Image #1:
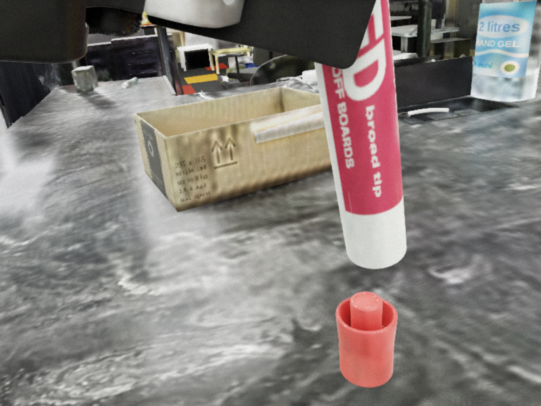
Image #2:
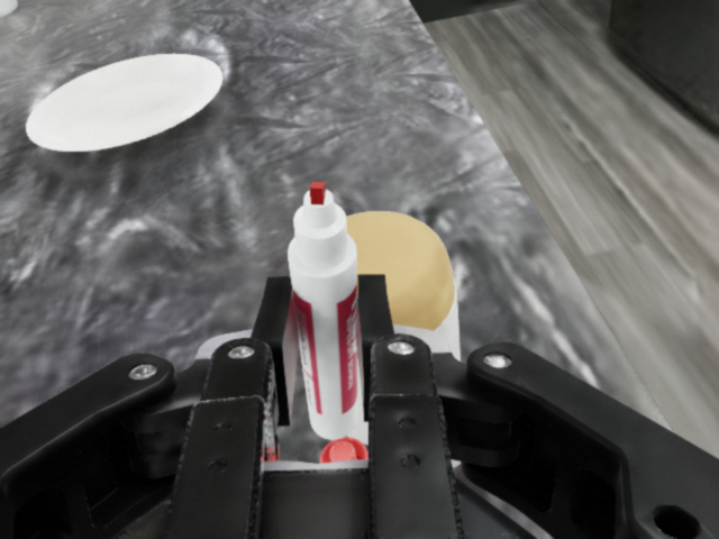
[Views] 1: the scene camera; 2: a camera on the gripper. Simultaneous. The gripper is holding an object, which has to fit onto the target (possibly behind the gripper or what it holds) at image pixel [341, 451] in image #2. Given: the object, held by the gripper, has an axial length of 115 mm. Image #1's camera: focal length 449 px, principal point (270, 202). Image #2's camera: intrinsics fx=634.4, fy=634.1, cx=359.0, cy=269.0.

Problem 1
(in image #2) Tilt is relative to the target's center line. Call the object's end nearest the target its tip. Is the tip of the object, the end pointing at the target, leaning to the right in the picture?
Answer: No

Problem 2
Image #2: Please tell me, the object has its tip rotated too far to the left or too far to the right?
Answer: Too far to the left.

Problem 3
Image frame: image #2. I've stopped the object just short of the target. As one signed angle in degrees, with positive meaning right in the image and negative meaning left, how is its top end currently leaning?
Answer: 5.3°

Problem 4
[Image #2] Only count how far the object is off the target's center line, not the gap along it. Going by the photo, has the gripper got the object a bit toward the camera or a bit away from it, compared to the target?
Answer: A bit away from the camera, 3.0 mm.

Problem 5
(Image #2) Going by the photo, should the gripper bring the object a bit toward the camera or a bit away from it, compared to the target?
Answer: A bit toward the camera, 3.0 mm.

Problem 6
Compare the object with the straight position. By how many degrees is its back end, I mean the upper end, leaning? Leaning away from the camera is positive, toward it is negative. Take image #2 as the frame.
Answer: -10.9°

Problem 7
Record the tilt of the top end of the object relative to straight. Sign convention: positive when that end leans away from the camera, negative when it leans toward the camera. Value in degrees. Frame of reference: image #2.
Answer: -10.9°
